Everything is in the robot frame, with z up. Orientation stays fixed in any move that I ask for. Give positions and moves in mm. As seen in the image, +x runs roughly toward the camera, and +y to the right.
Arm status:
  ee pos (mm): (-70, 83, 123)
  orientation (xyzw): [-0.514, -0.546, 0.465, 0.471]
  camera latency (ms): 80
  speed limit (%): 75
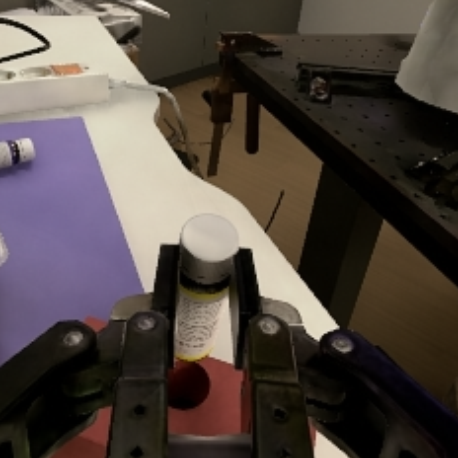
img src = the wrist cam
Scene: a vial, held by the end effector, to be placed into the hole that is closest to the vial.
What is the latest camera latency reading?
80 ms
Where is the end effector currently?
(-70, 83, 123)
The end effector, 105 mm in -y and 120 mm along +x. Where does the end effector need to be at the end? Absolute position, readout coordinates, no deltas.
(50, -22, 123)
